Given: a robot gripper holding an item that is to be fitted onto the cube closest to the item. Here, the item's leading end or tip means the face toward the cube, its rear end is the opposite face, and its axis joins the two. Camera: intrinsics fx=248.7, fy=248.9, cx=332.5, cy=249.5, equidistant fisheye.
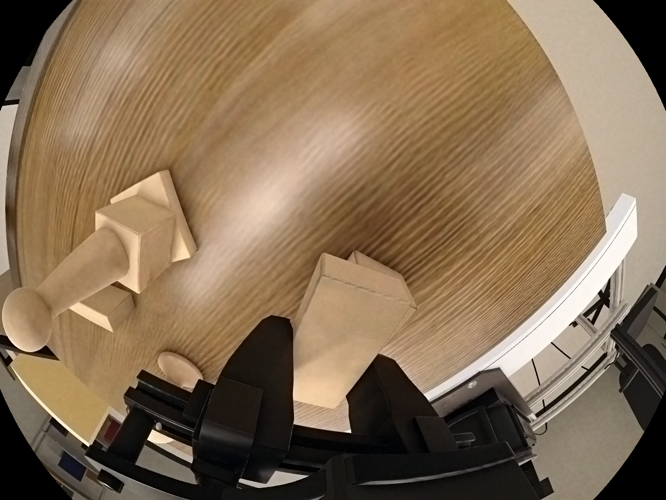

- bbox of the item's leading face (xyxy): [274, 251, 401, 384]
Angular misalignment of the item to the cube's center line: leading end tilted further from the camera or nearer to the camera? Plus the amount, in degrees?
further, 1°
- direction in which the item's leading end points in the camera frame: [-0.02, -0.40, 0.92]
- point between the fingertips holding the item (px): (321,355)
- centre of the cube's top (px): (371,322)
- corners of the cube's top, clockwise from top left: (362,281), (419,308), (379,354), (324,334)
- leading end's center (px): (329,332)
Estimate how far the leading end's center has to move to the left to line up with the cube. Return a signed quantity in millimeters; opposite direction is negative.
-17.1
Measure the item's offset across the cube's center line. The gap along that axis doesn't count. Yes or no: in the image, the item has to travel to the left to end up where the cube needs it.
No
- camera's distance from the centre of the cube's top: 10.7 cm
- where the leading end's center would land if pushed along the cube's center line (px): (329,315)
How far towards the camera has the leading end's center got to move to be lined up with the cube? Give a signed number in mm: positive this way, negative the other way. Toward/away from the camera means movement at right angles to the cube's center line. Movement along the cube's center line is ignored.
-6.3
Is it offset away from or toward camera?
Toward
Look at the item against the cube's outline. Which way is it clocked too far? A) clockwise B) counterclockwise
B
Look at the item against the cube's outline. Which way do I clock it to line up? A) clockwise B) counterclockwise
A
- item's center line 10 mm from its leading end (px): (329,352)
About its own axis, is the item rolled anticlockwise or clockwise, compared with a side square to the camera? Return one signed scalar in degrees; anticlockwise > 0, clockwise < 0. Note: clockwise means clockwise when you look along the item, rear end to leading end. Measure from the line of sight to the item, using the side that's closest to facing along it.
-22
